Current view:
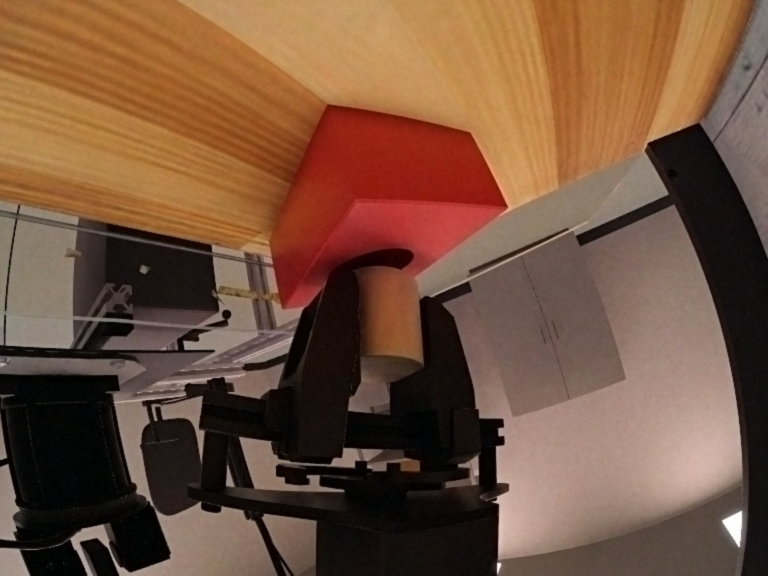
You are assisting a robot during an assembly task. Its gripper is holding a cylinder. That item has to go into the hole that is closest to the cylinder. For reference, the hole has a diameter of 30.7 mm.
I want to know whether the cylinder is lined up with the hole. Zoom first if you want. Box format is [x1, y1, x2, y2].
[240, 220, 450, 430]
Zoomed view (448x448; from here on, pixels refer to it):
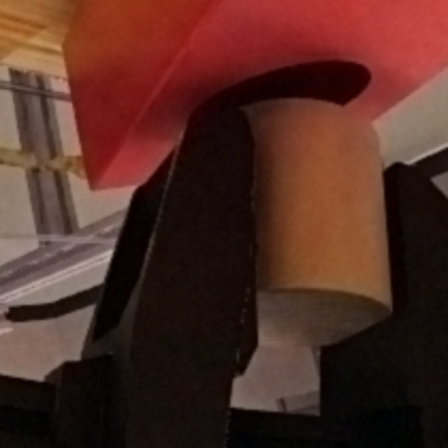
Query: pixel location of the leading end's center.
x=292, y=146
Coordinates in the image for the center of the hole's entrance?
x=279, y=103
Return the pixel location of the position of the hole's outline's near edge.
x=270, y=71
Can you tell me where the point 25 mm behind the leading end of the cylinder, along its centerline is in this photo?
x=293, y=293
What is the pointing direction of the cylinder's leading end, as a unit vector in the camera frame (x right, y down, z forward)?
[-0.02, -0.85, 0.52]
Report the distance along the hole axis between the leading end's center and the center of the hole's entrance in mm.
6.7 mm
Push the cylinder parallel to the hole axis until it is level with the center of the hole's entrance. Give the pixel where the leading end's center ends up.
x=280, y=108
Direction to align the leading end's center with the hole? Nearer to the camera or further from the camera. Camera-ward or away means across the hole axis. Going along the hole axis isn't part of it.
Nearer
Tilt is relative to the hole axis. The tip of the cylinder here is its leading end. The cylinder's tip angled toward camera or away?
away
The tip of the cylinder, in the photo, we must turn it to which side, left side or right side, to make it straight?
left
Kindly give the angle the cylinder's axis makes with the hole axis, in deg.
22°
